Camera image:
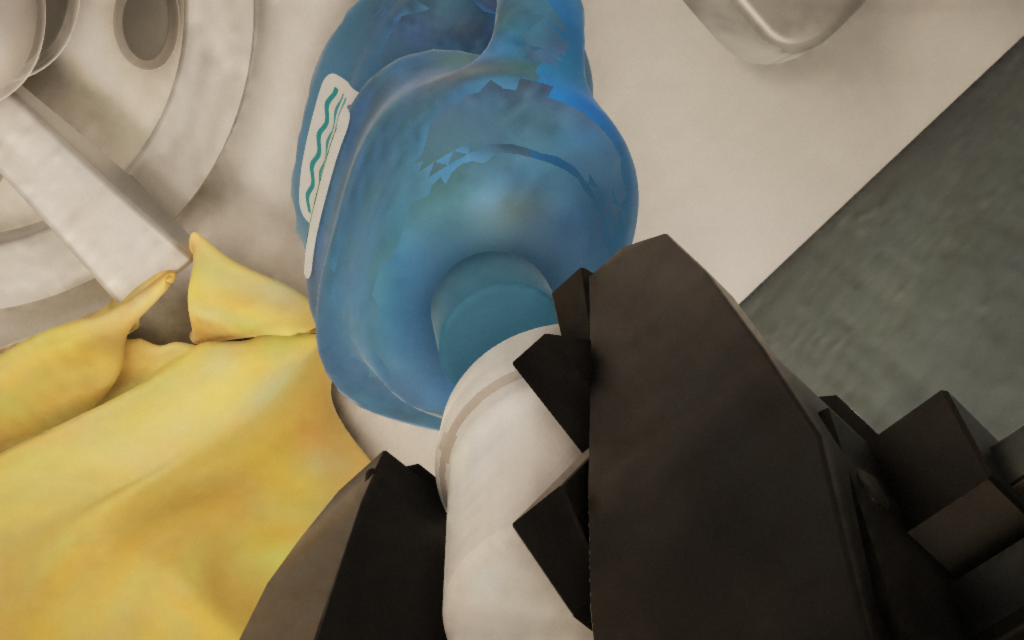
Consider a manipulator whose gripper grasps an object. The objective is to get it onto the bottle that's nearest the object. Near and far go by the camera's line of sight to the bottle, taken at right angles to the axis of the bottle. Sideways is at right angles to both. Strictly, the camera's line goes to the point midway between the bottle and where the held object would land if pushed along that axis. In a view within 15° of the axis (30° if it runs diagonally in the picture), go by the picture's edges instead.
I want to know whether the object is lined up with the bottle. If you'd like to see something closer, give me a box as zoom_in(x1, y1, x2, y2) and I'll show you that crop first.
zoom_in(250, 70, 820, 640)
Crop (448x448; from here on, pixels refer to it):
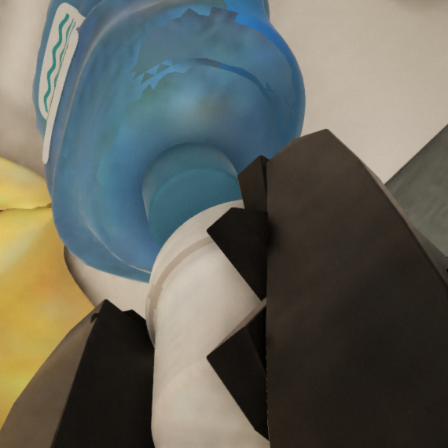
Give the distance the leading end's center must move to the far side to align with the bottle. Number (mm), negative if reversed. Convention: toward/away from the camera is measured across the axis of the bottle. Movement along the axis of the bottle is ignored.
0.9
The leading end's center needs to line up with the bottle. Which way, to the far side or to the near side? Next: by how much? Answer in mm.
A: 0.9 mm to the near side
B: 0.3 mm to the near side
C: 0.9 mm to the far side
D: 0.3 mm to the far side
C
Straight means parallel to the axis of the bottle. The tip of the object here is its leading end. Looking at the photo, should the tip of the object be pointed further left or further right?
It should be pointed further left.
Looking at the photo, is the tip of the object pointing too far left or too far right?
It's pointing too far right.
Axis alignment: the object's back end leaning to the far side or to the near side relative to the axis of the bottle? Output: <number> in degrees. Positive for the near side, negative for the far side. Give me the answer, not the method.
-1
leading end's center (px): (257, 293)
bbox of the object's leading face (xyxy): [150, 196, 367, 379]
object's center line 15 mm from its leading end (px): (256, 375)
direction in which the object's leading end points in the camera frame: [0.07, -0.44, 0.89]
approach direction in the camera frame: [-0.14, -0.36, 0.92]
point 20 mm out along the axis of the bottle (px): (223, 278)
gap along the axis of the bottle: 28.0 mm
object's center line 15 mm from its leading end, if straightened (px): (288, 363)
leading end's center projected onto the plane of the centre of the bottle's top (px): (219, 204)
